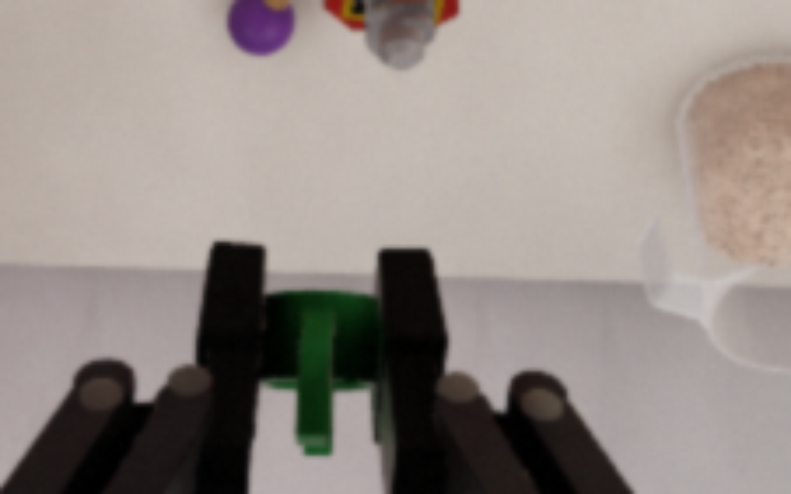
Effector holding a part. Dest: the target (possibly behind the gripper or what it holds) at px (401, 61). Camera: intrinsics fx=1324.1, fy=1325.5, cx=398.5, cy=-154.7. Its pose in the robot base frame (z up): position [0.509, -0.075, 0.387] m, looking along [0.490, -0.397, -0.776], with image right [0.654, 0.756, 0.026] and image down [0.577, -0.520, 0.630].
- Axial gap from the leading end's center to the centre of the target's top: 31 mm
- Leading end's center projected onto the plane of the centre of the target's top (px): x=324, y=116

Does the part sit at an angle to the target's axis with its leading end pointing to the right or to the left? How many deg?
2 deg right
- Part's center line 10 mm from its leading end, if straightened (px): x=319, y=367
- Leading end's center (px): x=320, y=298

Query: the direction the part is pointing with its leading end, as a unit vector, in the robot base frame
[-0.28, 0.29, -0.91]
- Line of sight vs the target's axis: 48 deg

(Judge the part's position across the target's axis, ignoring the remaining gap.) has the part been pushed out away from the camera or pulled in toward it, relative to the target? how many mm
pushed out away from the camera, 13 mm

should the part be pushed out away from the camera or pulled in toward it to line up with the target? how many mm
pulled in toward the camera, 13 mm

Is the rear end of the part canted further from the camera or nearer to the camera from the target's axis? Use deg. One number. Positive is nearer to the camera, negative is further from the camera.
-24

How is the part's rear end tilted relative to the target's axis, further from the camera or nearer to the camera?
Further
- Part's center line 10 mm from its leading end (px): x=317, y=377

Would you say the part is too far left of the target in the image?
Yes

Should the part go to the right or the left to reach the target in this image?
The right

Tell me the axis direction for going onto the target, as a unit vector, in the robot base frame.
[0.00, 0.00, -1.00]

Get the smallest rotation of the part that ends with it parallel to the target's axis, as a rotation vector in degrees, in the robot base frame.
[-17, -17, 0]
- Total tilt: 24 deg
